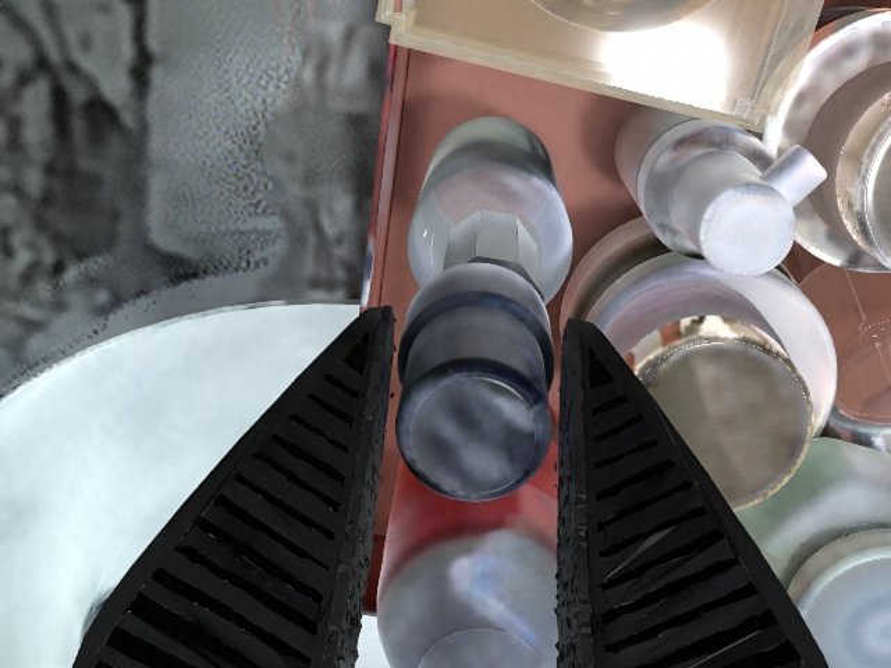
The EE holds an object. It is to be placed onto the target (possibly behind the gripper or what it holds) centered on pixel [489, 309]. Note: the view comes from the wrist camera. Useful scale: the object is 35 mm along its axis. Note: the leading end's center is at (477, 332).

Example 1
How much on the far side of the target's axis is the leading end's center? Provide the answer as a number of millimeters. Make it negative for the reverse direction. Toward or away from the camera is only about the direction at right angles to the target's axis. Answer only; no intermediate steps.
2.8
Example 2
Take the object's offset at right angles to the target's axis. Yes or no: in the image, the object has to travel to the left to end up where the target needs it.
No
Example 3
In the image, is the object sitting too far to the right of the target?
No
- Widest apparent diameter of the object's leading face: 146 px
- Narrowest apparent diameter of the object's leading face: 136 px
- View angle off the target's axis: 18°
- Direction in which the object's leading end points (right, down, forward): [0.04, -0.34, 0.94]
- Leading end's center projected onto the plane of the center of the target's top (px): (477, 326)
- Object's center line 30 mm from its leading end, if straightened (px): (473, 415)
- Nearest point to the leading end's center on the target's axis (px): (488, 314)
